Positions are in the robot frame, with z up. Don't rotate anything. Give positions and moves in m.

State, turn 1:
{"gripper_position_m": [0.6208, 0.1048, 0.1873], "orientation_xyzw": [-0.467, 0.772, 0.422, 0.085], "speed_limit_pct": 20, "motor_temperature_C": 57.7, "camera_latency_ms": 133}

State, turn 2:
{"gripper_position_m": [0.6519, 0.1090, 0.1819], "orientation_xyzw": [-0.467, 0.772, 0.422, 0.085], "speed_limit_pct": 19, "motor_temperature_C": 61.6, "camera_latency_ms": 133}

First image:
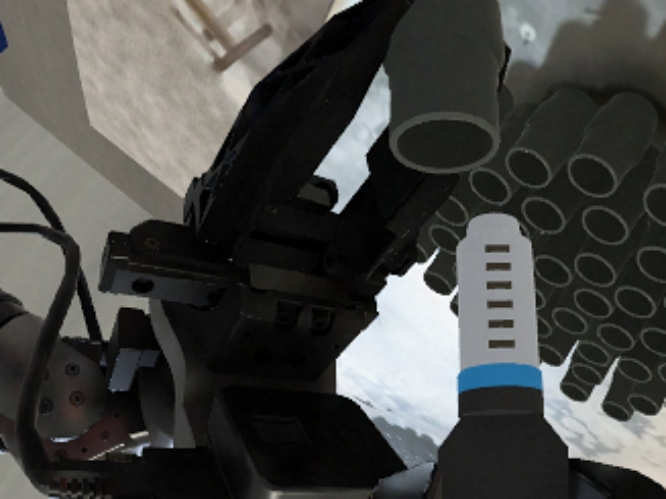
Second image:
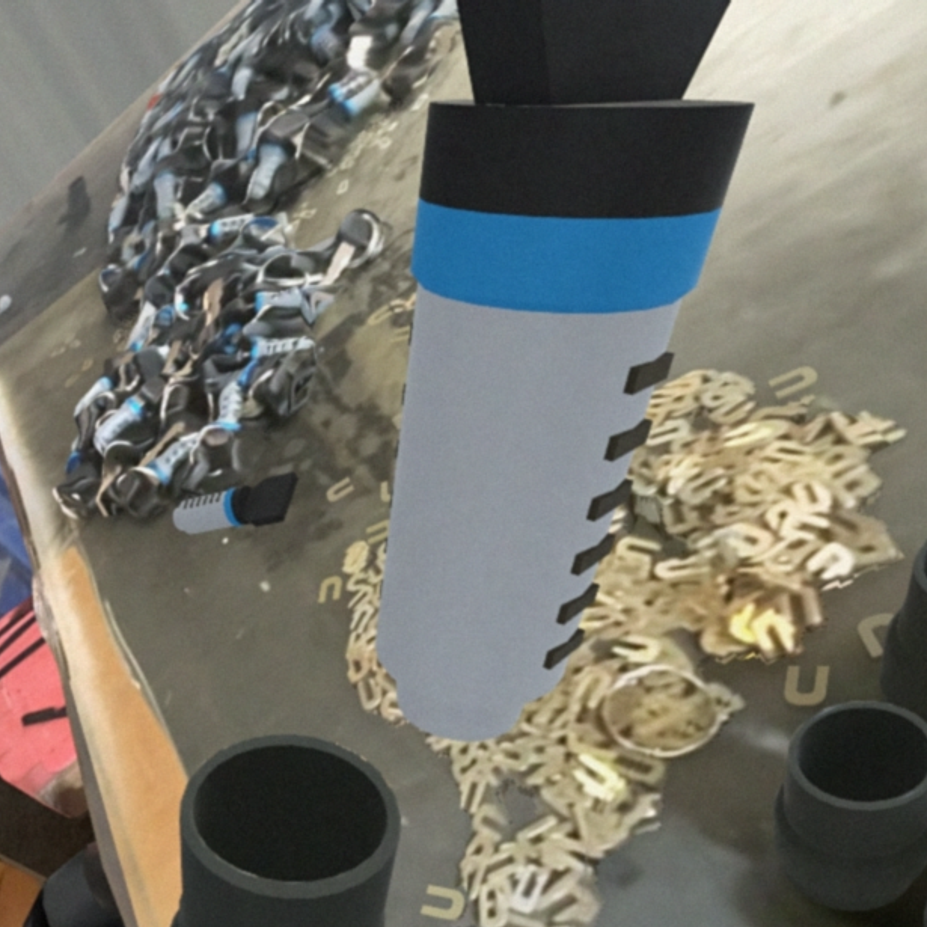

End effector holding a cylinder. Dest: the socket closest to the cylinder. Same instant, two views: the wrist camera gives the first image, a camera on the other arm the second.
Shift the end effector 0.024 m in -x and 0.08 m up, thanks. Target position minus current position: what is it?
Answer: [-0.0240, 0.0000, 0.0800]
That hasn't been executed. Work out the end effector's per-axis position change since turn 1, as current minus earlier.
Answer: [0.0311, 0.0042, -0.0054]
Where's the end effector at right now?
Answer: [0.6519, 0.1090, 0.1819]
